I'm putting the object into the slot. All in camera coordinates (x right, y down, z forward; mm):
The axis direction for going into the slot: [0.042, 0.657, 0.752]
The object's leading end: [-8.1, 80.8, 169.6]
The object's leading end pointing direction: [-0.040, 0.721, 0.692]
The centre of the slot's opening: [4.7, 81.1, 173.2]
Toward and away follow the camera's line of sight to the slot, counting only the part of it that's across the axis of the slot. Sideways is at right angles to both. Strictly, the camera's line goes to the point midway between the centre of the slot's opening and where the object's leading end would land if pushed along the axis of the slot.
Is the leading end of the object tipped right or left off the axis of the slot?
left

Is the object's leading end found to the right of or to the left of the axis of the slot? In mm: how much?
left, 12.8 mm

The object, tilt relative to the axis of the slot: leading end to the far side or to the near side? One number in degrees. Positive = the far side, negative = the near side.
-4
